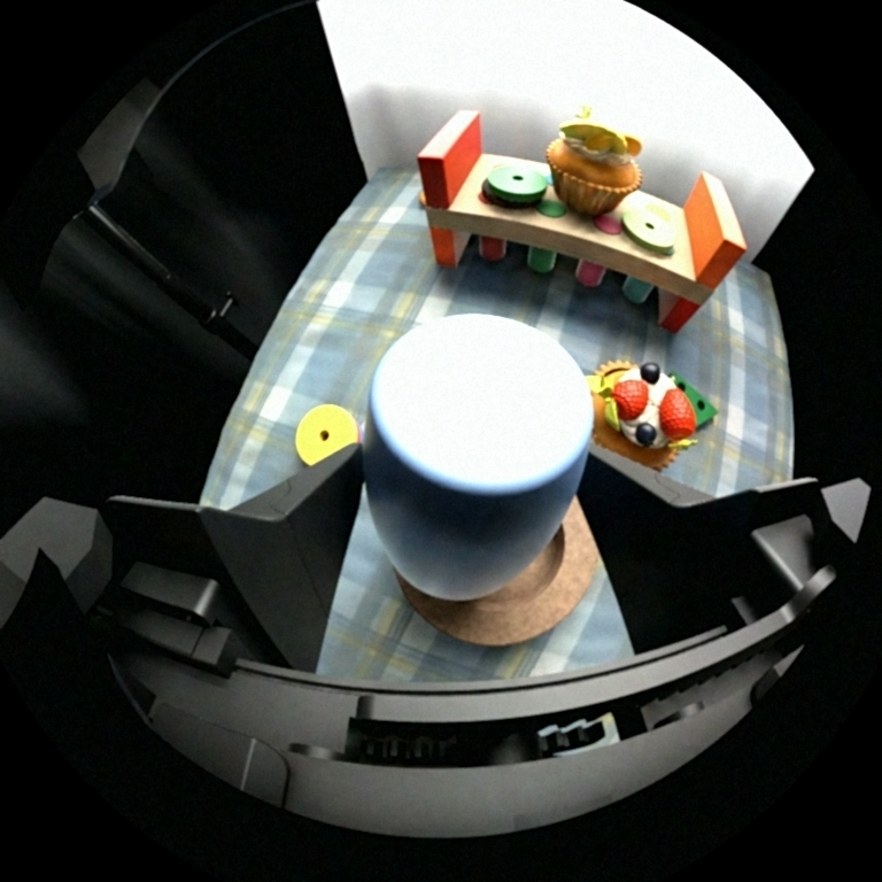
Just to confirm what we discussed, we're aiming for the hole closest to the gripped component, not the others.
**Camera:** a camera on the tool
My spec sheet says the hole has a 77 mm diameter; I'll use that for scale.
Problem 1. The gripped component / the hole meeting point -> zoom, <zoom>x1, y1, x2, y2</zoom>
<zoom>290, 250, 750, 710</zoom>
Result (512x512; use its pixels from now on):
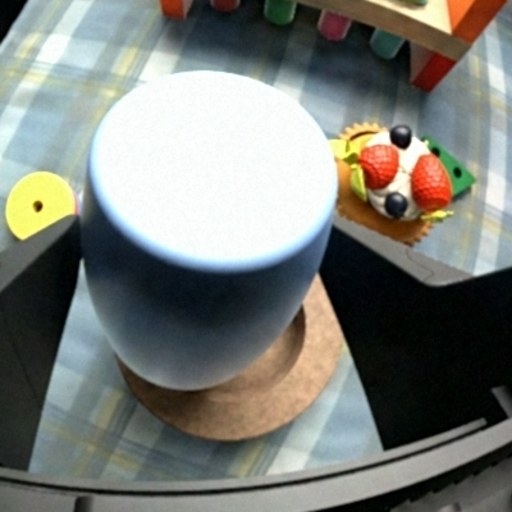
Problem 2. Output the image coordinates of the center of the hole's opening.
(230, 327)
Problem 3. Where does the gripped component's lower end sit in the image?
(187, 304)
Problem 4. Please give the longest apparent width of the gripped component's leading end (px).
169 px
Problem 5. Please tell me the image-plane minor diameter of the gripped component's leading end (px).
159 px
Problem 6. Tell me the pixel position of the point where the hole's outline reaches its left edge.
(153, 328)
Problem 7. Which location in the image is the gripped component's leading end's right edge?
(271, 305)
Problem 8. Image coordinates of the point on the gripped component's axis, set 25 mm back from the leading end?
(191, 285)
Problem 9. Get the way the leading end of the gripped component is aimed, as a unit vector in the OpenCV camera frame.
[-0.01, 0.51, 0.86]
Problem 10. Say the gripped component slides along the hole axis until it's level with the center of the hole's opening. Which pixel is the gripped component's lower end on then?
(190, 304)
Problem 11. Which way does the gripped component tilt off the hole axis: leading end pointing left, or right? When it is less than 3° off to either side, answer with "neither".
Left
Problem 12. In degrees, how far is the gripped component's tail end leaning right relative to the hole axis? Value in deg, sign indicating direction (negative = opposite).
6.3
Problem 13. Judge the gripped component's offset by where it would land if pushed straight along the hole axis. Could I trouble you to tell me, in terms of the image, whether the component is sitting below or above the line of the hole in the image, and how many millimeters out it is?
Above, 11.9 mm
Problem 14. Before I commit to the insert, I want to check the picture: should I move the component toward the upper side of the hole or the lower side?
Move it toward the lower side in the picture.
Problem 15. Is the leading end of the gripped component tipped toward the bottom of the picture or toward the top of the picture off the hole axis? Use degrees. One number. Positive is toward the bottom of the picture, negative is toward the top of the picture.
17.0
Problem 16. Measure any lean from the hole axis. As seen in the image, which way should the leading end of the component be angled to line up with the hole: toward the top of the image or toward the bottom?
top
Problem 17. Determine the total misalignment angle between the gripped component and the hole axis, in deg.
18.2°
